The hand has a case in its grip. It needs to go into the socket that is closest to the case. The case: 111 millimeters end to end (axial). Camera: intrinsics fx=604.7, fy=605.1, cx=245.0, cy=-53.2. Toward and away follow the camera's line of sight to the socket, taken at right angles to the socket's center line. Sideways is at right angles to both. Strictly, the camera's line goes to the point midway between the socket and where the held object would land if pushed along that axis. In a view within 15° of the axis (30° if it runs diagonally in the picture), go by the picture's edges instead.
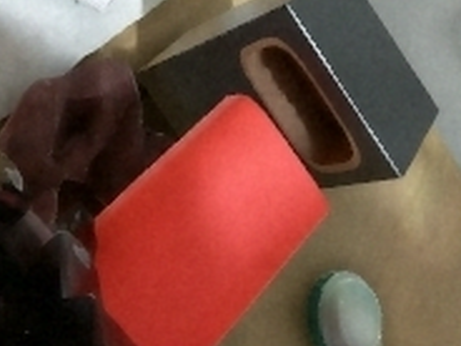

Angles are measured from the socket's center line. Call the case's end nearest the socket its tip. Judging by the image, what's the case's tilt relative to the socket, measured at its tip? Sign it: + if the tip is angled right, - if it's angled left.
5°

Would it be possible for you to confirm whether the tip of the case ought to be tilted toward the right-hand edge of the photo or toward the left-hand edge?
It ought to be tilted toward the left-hand edge.

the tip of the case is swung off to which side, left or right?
right

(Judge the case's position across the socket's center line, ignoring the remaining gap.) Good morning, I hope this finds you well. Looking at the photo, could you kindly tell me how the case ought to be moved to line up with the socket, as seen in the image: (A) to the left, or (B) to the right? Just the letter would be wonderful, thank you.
A

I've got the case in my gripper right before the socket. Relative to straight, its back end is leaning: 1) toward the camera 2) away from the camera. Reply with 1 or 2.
2

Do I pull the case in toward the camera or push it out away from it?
Push it out away from the camera, 2.7 mm.

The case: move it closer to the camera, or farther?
Farther

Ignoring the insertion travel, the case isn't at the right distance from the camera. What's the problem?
It's too close to the camera.
